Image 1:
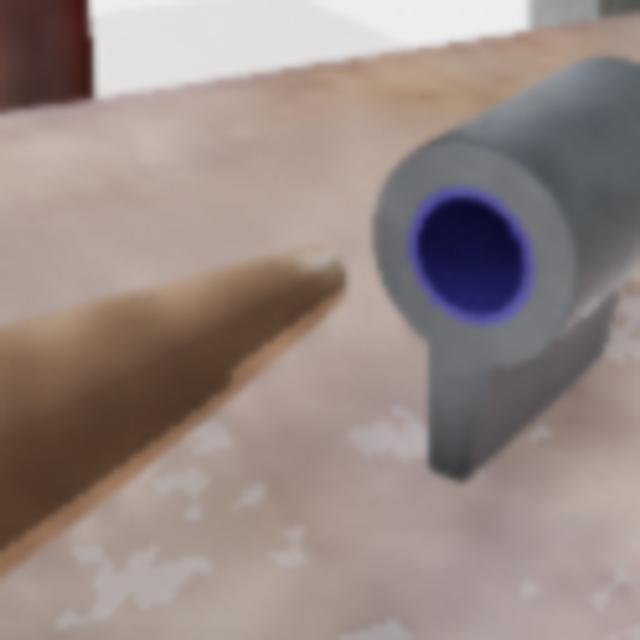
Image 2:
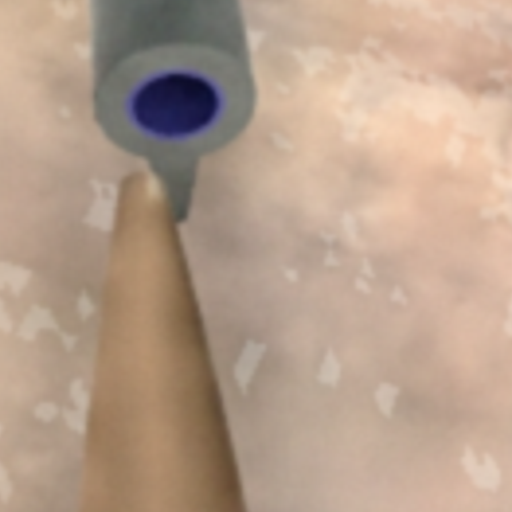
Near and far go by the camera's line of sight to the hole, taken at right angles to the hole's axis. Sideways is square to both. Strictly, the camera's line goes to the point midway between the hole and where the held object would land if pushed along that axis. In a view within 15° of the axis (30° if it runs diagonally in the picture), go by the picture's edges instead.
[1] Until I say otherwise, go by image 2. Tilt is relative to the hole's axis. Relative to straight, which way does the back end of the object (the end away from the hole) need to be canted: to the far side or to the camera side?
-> Far side
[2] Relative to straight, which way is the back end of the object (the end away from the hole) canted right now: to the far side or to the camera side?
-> Camera side
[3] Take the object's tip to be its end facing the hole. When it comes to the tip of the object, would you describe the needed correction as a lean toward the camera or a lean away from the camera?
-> Toward
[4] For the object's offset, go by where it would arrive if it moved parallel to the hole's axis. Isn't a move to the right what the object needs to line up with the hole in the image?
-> Yes
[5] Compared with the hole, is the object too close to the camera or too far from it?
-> Too close
